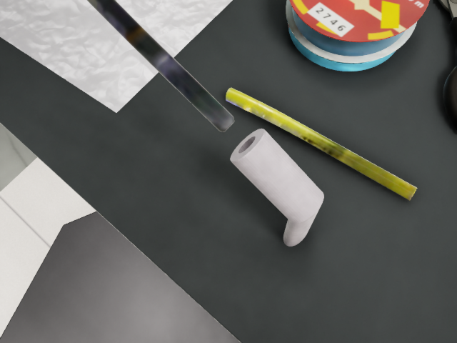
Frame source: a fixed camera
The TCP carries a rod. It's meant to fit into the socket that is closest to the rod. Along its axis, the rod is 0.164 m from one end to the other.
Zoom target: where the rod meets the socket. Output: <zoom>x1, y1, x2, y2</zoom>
<zoom>170, 70, 280, 180</zoom>
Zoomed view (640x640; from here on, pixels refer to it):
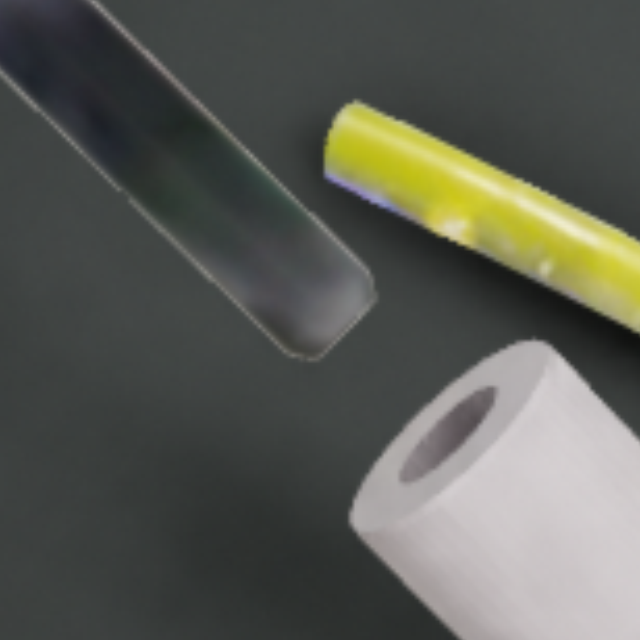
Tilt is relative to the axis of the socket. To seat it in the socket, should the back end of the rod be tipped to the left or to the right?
right
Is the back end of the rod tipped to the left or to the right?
left
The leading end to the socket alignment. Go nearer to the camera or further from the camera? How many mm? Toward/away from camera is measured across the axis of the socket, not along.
0.7 mm further
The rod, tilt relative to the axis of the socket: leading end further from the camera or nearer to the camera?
Nearer
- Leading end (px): (346, 329)
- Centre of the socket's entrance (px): (447, 434)
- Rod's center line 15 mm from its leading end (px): (183, 171)
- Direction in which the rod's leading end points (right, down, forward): [0.72, 0.70, 0.03]
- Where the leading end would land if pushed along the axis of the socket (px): (449, 437)
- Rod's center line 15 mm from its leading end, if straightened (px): (188, 165)
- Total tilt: 15 deg
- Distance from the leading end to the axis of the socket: 0.7 mm
